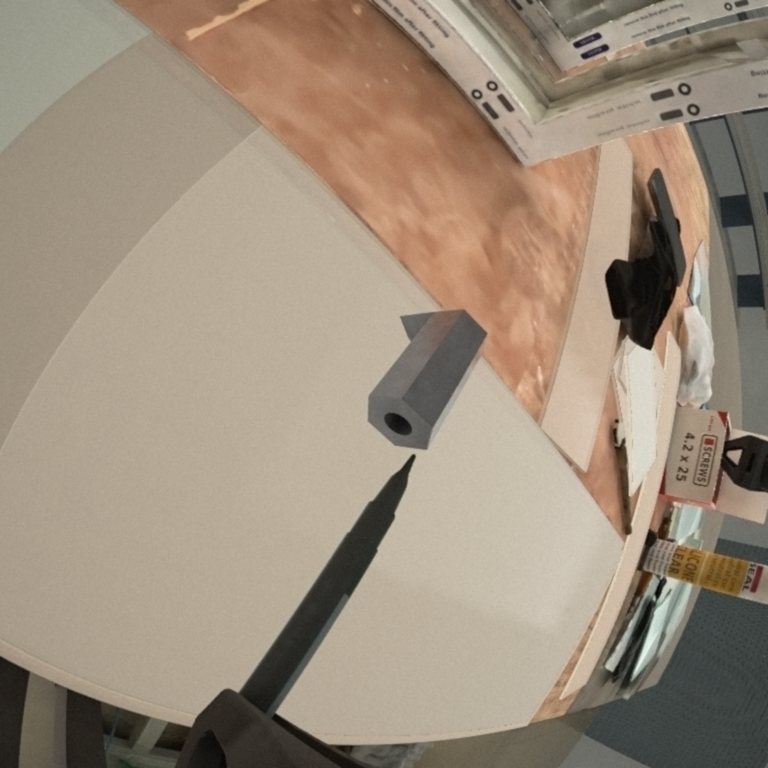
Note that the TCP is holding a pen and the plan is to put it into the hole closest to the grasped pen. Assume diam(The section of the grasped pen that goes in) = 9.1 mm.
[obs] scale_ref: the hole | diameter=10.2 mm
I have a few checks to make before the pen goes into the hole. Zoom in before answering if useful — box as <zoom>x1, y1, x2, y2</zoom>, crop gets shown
<zoom>330, 380, 490, 540</zoom>
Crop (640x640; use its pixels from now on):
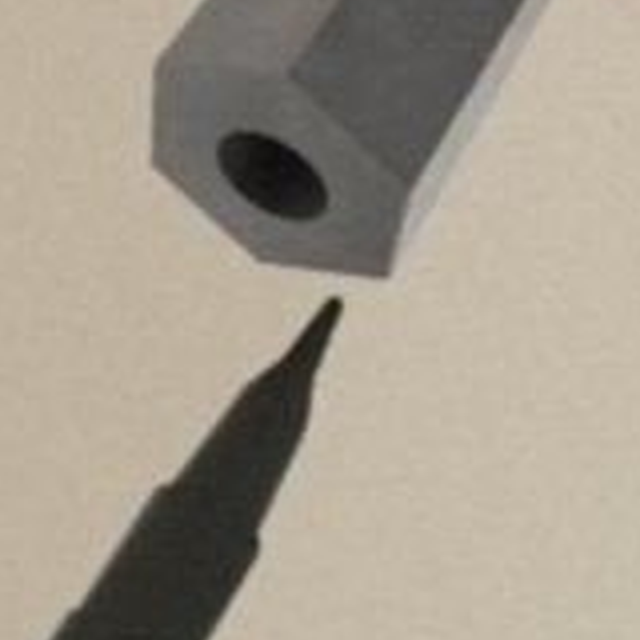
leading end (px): [340, 294]
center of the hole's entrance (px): [271, 177]
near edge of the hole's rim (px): [289, 145]
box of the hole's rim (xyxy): [215, 130, 329, 222]
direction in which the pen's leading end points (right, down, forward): [0.47, -0.62, 0.63]
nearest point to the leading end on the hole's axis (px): [245, 216]
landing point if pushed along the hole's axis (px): [365, 254]
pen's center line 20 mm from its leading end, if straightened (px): [217, 492]
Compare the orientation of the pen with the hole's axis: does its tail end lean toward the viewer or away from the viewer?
toward
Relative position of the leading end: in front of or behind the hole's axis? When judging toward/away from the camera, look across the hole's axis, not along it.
behind
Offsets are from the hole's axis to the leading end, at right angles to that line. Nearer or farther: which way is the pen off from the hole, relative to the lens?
Farther
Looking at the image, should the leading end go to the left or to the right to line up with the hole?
left
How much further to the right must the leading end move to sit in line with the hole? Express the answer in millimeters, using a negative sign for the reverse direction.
-9.7
